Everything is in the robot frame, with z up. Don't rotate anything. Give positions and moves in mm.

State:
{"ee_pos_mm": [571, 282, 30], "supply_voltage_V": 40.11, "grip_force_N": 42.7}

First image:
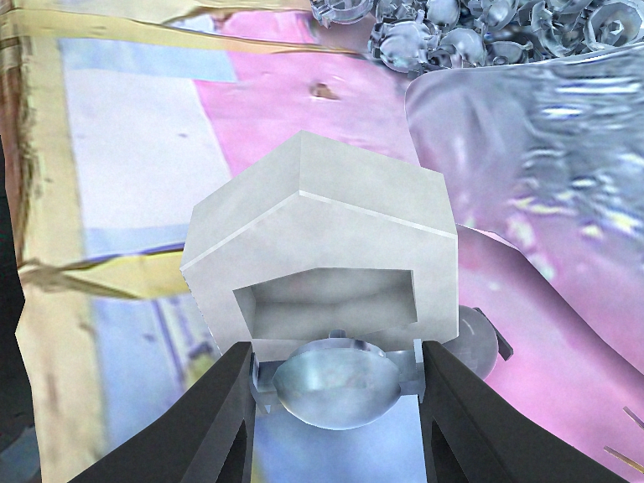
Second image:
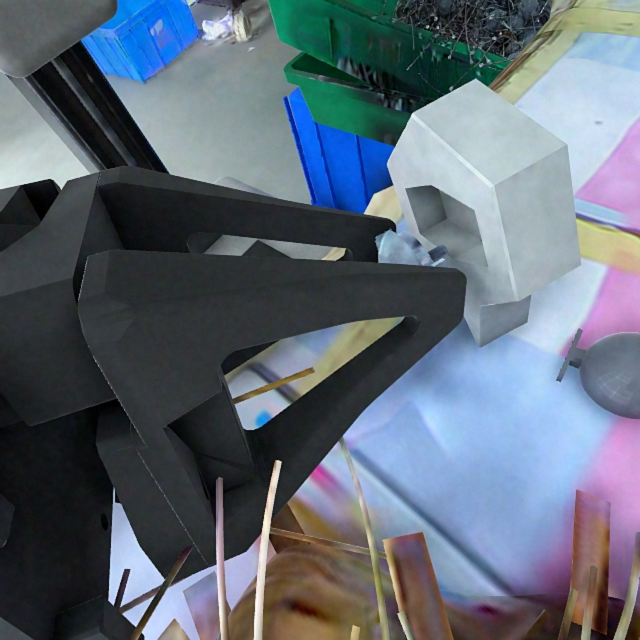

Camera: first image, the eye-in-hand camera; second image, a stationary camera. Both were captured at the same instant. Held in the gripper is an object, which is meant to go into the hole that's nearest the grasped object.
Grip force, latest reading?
42.7 N
